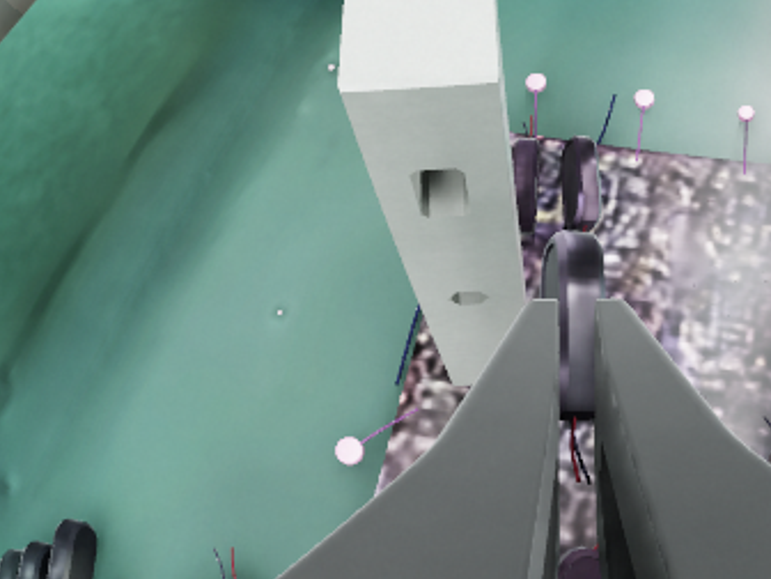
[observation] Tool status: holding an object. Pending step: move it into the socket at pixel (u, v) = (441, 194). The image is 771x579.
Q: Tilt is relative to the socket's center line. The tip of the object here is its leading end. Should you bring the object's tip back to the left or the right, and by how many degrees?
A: The left, 5°

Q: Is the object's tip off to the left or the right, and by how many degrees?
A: The right, 5°

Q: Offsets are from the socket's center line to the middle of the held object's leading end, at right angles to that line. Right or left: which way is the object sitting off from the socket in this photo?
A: right

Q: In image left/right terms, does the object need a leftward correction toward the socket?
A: Yes

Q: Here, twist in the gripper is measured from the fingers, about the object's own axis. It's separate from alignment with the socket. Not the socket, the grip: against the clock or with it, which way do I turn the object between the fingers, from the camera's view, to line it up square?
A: against

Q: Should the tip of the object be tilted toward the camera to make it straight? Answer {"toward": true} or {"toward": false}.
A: {"toward": false}

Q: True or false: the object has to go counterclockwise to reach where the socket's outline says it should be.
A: True.
